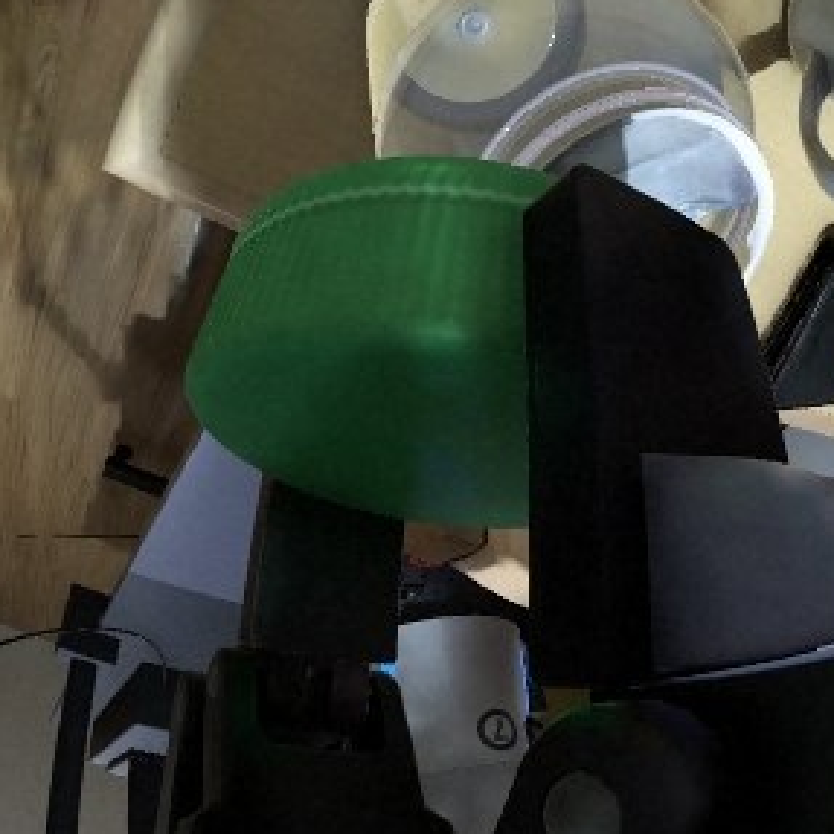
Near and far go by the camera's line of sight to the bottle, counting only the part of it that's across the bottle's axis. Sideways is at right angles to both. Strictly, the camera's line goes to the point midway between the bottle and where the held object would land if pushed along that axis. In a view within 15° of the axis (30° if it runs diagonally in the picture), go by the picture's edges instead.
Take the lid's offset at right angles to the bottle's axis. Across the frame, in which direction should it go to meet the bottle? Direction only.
right
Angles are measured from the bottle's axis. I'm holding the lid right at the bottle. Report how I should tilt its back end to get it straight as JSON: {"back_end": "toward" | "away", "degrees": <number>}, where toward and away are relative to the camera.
{"back_end": "toward", "degrees": 10}
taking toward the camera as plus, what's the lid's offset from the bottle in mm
+14.8 mm
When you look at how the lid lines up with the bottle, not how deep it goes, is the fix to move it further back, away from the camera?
Yes
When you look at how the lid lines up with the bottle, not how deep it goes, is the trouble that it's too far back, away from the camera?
No
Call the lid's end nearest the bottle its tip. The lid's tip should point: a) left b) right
a
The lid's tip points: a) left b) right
b
